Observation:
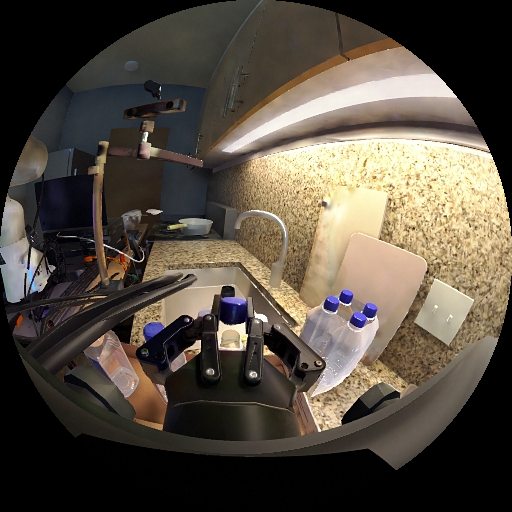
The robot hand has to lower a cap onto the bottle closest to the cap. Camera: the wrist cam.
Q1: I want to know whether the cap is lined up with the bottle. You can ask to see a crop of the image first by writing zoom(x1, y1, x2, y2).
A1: zoom(160, 290, 260, 390)
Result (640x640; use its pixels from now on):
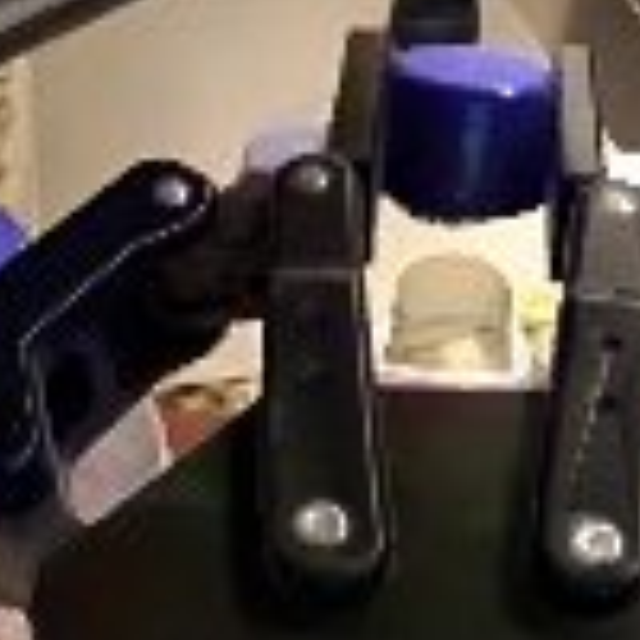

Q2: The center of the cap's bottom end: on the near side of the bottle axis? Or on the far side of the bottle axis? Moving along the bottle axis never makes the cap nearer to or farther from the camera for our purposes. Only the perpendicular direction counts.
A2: Near side

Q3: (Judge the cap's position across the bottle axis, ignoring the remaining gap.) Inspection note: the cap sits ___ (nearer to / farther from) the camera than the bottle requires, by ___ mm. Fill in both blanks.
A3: Nearer to, 11.5 mm

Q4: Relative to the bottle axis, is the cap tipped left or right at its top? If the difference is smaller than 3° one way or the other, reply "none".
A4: none

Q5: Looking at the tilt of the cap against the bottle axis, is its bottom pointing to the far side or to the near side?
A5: Near side

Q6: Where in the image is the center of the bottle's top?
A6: [453, 291]

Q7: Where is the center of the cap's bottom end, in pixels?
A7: [461, 188]

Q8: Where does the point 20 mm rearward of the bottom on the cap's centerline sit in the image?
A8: [471, 75]

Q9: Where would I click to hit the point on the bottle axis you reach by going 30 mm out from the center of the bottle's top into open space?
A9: [463, 176]

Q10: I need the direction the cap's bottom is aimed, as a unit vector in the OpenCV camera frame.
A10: [-0.11, 0.99, -0.01]

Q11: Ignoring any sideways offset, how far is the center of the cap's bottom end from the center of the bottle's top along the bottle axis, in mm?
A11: 37.1 mm

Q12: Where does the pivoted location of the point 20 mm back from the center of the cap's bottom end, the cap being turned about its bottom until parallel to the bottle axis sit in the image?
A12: [470, 93]

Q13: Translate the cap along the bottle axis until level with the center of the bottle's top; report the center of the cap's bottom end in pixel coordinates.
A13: [449, 333]
